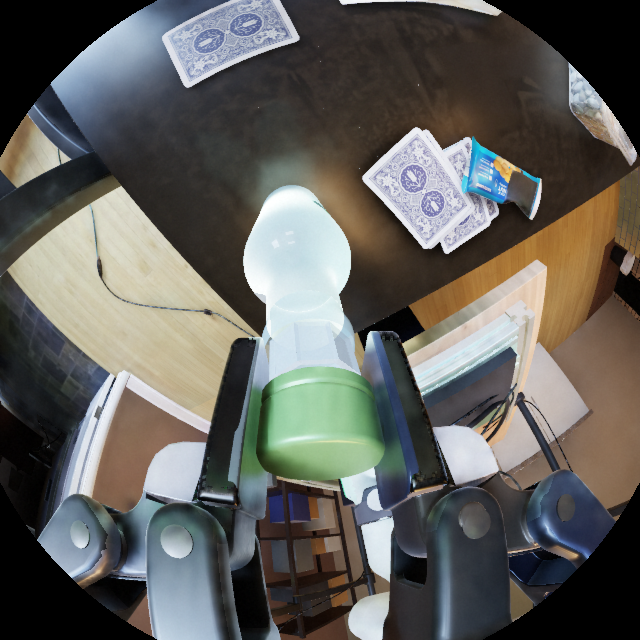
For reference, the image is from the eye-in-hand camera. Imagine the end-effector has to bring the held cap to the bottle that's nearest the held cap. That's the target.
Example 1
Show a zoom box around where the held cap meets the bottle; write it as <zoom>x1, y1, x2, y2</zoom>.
<zoom>250, 330, 420, 500</zoom>
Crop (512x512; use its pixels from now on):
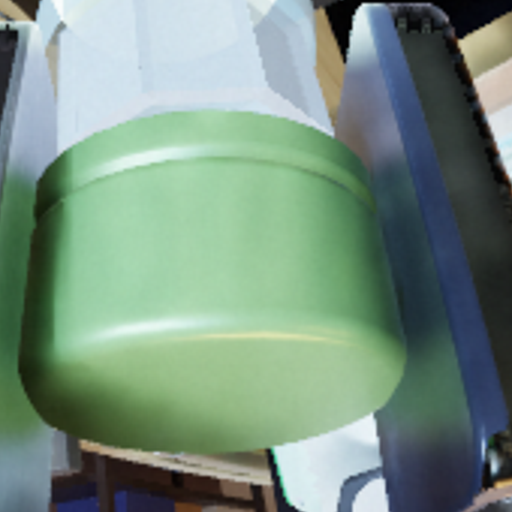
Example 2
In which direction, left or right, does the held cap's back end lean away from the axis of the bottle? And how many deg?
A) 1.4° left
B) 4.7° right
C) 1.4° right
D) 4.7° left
D
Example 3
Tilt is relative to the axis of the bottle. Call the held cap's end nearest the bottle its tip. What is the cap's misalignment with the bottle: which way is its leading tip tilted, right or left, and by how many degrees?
Right, 4.7 degrees
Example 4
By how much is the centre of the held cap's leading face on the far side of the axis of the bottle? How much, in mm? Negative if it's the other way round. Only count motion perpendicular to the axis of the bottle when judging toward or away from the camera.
3.3
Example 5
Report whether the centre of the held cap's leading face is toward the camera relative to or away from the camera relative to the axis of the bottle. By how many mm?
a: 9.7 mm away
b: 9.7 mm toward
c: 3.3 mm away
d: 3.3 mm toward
c
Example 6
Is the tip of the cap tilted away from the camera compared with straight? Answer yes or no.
yes
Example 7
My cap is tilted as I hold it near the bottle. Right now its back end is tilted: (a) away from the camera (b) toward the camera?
b
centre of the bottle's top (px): (196, 178)
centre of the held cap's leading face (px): (203, 220)
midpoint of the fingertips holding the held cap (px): (196, 98)
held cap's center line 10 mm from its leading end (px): (209, 332)
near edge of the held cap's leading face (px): (187, 107)
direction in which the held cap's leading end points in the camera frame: [-0.05, -0.61, 0.79]
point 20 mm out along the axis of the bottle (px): (234, 424)
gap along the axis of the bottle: 1.9 mm
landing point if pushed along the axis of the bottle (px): (200, 200)
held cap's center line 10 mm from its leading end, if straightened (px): (221, 333)
